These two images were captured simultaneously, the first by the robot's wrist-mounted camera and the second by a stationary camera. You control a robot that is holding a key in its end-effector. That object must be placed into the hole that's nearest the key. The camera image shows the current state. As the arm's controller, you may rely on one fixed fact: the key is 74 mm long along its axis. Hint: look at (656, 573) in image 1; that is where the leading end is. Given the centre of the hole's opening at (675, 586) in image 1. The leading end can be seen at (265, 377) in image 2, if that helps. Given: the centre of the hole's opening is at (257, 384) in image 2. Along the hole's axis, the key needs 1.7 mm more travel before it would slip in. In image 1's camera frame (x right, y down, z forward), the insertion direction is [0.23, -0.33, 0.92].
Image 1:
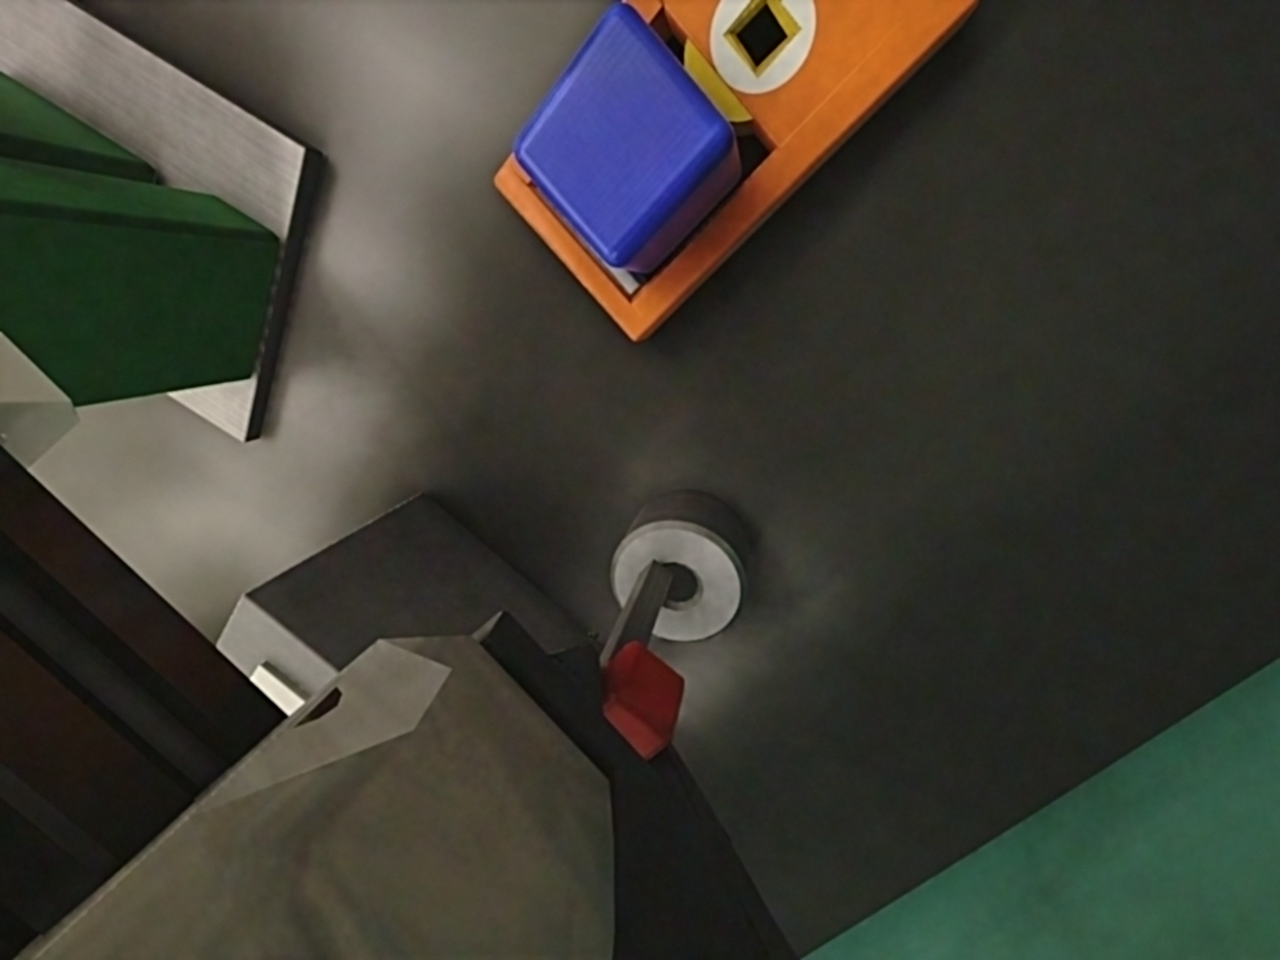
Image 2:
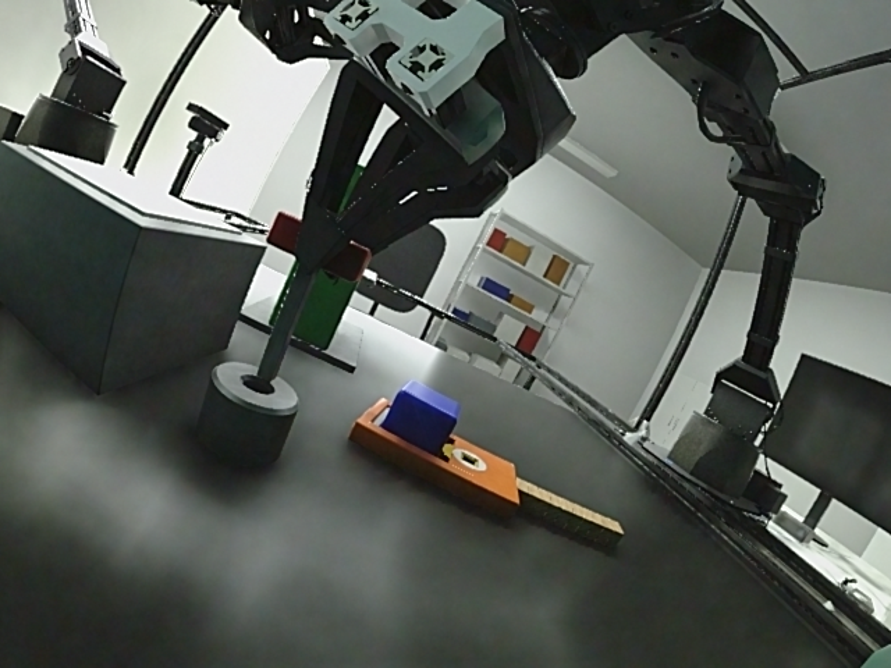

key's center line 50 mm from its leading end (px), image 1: (609, 687)
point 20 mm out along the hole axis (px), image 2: (272, 345)
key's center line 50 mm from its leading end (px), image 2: (303, 279)
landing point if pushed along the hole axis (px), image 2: (264, 380)
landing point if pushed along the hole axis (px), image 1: (657, 570)
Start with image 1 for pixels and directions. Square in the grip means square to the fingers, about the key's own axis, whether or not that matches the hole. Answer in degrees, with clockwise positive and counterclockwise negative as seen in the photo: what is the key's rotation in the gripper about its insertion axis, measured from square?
-12°
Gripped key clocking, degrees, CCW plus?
+12°
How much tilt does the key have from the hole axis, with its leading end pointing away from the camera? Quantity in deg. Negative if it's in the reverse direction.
-1
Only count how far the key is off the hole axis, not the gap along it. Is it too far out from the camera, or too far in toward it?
Too far in toward the camera, 3.3 mm.
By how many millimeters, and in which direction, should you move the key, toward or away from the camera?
3.3 mm away from the camera
